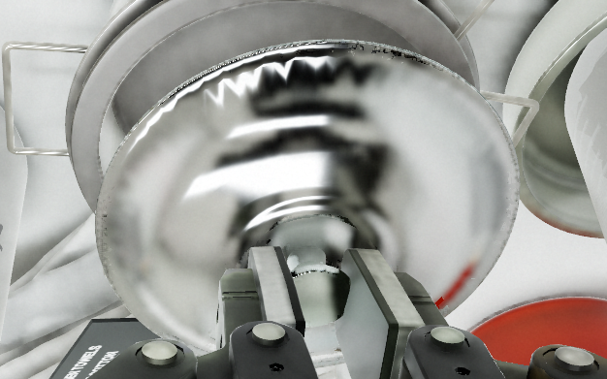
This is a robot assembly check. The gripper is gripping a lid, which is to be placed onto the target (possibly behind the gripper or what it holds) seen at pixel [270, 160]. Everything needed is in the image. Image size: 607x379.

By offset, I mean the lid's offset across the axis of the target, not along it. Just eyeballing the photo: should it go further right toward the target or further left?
It should go further left.
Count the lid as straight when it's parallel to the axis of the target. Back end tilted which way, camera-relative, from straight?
Toward the camera.
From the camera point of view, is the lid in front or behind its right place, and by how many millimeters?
Behind, 4.8 mm
